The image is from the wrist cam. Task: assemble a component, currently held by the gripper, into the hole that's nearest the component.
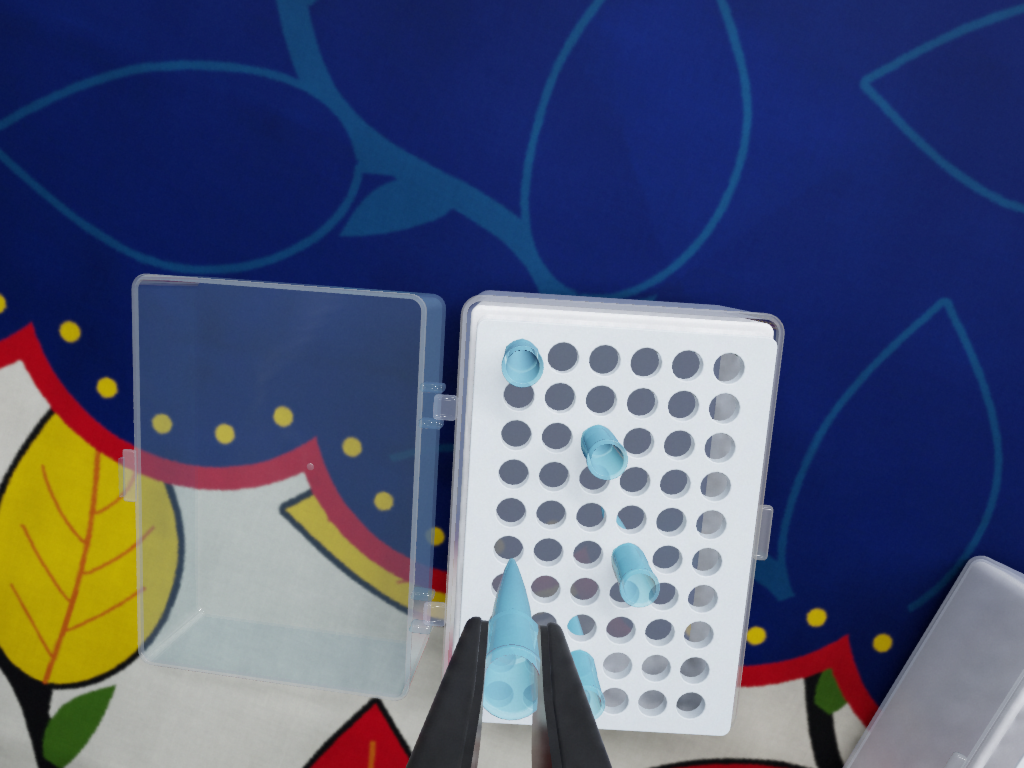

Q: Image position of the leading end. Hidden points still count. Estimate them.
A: (511, 561)
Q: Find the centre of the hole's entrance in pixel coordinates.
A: (510, 512)
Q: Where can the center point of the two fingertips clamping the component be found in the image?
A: (509, 631)
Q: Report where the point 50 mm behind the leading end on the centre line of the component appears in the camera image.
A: (511, 632)
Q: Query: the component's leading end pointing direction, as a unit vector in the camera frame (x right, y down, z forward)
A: [0.00, 0.00, 1.00]
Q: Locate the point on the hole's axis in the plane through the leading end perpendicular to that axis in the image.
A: (510, 561)
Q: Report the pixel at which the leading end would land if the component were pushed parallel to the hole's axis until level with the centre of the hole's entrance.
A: (511, 512)
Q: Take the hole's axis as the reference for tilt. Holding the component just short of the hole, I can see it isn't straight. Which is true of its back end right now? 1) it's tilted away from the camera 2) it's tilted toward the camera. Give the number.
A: 2
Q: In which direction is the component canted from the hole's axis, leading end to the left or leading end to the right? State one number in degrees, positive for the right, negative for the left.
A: +0.1
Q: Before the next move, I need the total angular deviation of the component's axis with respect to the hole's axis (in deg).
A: 9.7°
